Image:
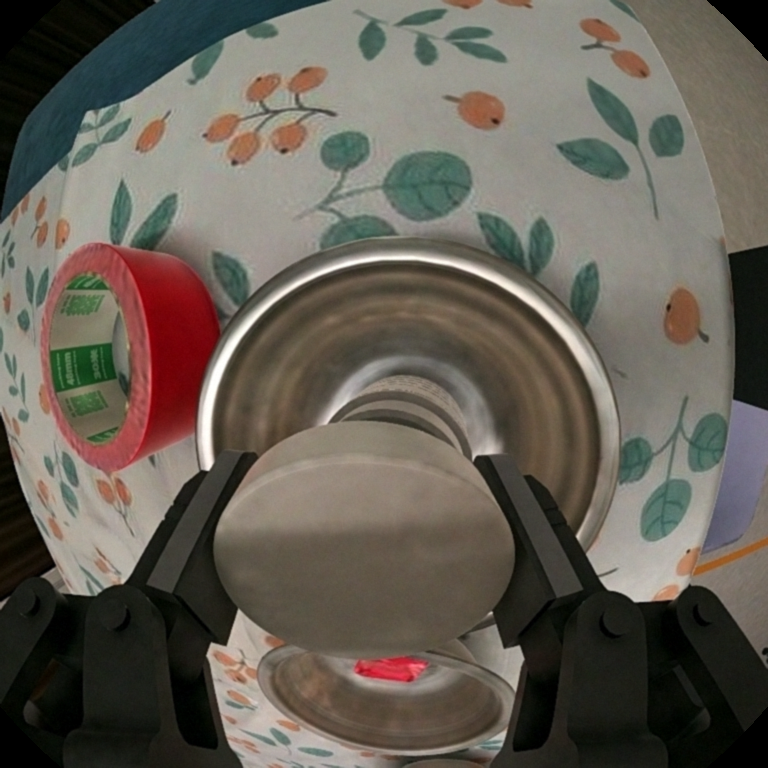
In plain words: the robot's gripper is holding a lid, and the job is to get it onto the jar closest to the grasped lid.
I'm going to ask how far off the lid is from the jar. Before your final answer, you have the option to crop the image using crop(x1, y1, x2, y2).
crop(130, 310, 550, 730)
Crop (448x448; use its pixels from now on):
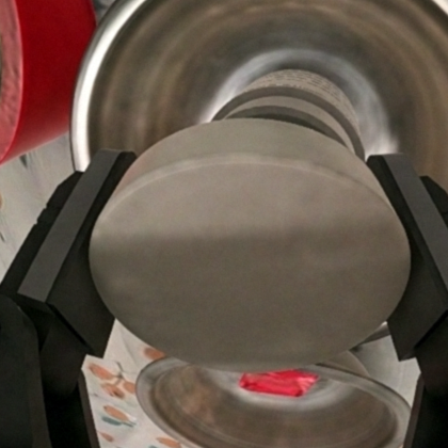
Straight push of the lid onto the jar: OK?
Not yet. Swing the lid's rear end 13° left and 3° towards the camera, pivoting on its leading end. Shift the lid 1.9 mm away from the camera. Then guide it straight on.
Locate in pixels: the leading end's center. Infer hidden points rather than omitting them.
(250, 248)
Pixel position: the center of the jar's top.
(273, 188)
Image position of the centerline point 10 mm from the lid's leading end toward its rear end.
(249, 288)
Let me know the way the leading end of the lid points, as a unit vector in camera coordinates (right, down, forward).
[-0.03, -0.27, 0.96]
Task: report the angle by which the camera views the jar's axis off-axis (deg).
28°
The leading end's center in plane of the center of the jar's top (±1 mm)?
No
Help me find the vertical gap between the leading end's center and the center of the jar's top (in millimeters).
29.4 mm
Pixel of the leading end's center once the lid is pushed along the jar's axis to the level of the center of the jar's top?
(275, 181)
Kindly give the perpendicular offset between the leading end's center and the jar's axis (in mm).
1.9 mm
